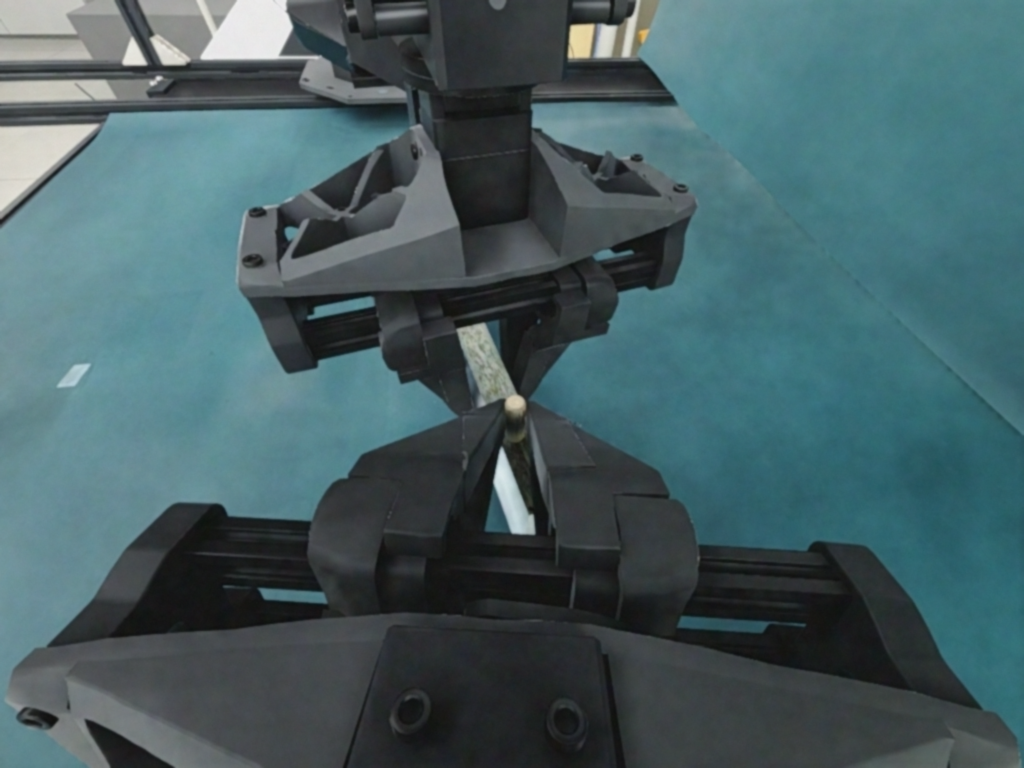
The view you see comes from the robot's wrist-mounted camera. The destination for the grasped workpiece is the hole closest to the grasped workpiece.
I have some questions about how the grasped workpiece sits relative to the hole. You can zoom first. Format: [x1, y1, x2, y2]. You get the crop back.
[450, 370, 550, 470]
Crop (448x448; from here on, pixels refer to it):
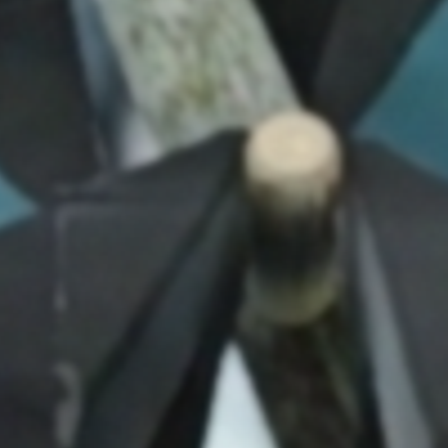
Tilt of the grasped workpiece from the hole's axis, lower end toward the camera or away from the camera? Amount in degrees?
away, 0.1°
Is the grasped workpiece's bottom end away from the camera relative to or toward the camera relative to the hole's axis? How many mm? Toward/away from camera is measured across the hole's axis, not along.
toward, 2.3 mm
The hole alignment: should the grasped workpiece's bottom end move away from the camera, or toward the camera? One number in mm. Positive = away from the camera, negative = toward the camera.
+2.3
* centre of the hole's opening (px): (297,288)
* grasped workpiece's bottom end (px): (289,297)
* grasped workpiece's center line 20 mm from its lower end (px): (293,172)
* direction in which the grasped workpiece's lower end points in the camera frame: [-0.01, 0.63, 0.78]
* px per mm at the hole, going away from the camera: 9.0
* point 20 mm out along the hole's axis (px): (306,165)
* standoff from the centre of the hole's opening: 2.1 mm
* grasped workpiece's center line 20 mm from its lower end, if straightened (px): (298,172)
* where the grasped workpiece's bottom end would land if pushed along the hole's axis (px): (288,309)
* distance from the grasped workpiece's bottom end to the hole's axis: 2.4 mm
